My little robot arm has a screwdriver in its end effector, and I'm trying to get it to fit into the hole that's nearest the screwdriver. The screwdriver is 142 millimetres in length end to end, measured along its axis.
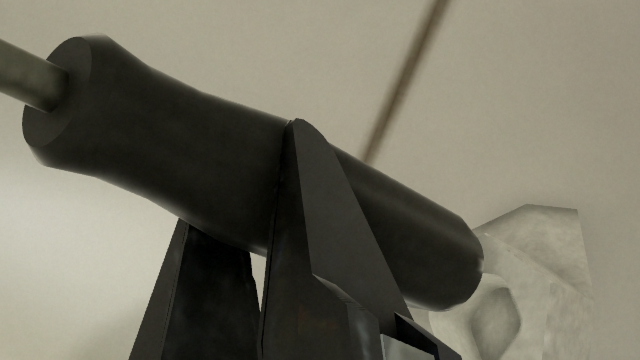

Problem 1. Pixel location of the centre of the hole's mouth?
(472, 318)

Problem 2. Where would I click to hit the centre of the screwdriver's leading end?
(447, 268)

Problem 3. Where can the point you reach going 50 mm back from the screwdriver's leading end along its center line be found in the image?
(251, 179)

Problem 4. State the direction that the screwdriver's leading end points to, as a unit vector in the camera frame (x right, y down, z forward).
[0.65, 0.32, 0.69]

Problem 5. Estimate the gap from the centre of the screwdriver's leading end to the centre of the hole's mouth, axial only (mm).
23.7 mm

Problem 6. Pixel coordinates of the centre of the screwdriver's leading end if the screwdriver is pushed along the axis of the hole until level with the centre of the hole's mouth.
(500, 289)

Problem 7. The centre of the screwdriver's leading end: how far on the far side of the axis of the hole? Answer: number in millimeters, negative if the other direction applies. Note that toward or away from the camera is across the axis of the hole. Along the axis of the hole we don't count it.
-3.8

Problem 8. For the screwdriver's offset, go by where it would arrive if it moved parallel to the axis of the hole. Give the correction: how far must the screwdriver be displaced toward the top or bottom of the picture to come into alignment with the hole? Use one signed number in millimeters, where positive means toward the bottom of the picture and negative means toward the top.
+7.4 mm

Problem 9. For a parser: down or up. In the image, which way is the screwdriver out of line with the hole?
up

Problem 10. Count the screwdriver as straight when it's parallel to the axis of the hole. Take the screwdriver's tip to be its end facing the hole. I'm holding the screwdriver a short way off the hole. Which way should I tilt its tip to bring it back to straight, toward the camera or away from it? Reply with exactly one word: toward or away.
away

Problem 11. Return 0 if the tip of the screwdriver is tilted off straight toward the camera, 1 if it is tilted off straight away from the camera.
0
